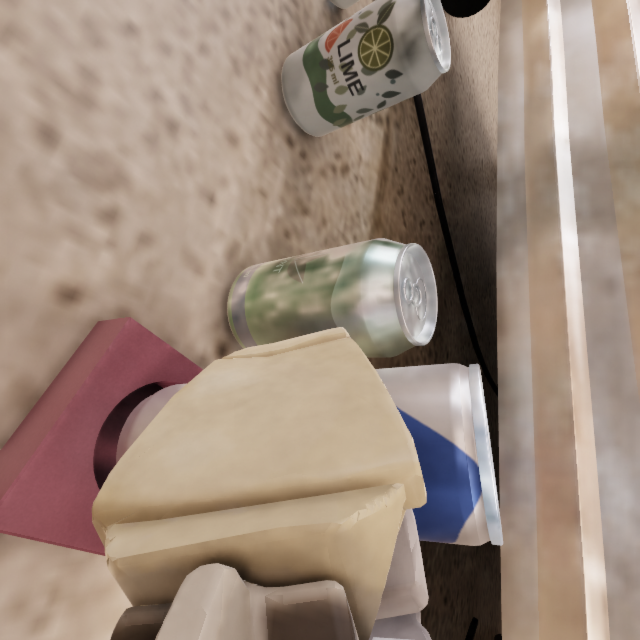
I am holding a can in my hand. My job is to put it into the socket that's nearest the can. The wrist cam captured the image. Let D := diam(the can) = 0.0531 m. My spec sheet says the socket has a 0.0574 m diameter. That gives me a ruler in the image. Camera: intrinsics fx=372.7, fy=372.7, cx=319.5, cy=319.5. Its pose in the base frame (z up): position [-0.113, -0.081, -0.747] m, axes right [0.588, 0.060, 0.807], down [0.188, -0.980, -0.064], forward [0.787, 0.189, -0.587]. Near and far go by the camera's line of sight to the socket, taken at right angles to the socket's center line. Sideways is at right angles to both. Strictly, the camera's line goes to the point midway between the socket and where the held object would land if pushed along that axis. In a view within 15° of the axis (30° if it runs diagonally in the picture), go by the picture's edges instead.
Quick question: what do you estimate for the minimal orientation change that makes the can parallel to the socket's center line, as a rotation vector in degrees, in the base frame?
[6, -12, 0]

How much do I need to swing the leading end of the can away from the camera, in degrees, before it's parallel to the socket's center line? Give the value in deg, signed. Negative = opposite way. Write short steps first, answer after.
If it were straight, the can would be seen about 33° from end-on
It's seen about 44° from end-on
Its back end leans 44 - 33 = 11° away from the camera, so its leading end points towards the camera
Answer: 11

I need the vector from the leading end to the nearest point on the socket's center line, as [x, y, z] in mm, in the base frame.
[2.4, -0.3, 0.0]

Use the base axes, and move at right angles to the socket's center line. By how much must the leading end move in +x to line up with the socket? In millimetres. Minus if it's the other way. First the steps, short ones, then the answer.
Move down in the image ≈ -0.4 mm, along [-0.27, -0.96, 0.00]
Move away from the camera ≈ 2.4 mm, along [0.96, -0.27, 0.00]
x: -0.4 × -0.27 + 2.4 × 0.96 = 2.4 mm
Answer: 2.4

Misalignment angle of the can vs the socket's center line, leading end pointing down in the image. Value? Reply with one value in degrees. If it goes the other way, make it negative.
9

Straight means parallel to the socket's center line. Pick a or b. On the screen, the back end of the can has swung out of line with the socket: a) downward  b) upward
b

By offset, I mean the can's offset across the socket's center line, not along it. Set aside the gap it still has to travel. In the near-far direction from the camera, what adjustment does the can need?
Move it farther from the camera.
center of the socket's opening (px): (160,444)
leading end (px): (162,445)
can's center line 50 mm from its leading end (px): (258,446)
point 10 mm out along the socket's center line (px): (173,447)
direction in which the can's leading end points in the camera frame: [-0.91, 0.13, 0.38]
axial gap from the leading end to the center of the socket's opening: 5.4 mm
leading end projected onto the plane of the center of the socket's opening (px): (156,444)
